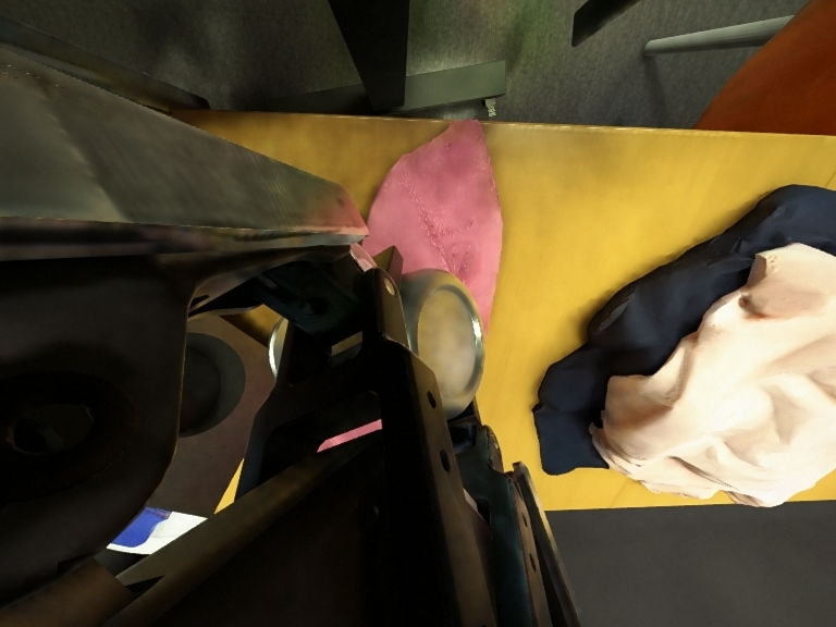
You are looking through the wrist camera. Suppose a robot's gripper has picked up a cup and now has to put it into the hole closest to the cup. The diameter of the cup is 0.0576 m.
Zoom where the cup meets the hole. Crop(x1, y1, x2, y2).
crop(20, 110, 530, 620)
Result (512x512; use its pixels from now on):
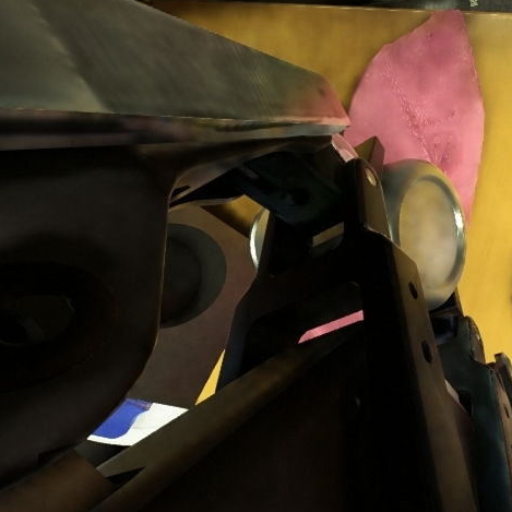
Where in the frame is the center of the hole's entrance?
(172, 273)
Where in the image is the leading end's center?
(305, 240)
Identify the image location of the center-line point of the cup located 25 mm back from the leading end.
(333, 238)
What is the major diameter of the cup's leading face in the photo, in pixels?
109
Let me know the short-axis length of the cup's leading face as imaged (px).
99
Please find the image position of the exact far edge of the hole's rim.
(225, 258)
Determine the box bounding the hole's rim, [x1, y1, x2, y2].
[97, 223, 226, 329]
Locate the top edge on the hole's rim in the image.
(160, 223)
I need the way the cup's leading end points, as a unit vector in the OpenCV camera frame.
[-0.76, 0.12, 0.64]
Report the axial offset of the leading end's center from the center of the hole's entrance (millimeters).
86
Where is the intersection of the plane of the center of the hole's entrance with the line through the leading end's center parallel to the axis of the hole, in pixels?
(221, 263)
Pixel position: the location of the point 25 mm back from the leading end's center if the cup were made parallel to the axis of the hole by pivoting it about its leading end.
(339, 231)
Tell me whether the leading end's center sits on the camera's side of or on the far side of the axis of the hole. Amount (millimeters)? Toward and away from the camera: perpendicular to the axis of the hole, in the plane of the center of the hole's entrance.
28 mm to the far side
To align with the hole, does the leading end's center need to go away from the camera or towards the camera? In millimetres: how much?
28 mm towards
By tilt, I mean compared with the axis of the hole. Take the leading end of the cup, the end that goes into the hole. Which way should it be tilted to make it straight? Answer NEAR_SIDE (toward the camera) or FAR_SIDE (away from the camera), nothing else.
NEAR_SIDE
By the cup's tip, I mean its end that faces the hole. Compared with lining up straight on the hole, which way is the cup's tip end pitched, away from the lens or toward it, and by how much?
Away from the lens, 11.5°
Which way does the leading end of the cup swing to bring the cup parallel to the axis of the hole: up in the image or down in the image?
down
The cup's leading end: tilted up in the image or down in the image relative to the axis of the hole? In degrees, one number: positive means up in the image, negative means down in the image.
6.1
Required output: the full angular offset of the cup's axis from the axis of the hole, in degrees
13.0
